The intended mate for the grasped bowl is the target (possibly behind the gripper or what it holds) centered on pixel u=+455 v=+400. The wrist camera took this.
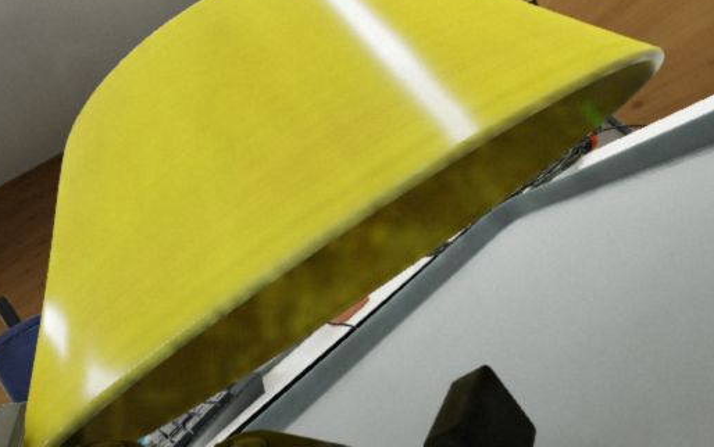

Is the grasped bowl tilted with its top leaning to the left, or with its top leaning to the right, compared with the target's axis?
right
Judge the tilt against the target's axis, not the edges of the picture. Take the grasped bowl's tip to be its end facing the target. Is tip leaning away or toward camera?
toward
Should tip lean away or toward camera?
away
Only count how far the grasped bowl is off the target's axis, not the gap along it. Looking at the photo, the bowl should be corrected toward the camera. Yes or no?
No
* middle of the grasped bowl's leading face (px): x=380, y=270
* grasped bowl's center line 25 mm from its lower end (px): x=332, y=196
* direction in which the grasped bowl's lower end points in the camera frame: [0.54, 0.78, -0.32]
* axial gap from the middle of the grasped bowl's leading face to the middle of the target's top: 39.6 mm
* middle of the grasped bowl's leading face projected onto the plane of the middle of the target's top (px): x=470, y=393
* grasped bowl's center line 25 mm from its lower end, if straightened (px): x=326, y=198
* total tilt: 10.2°
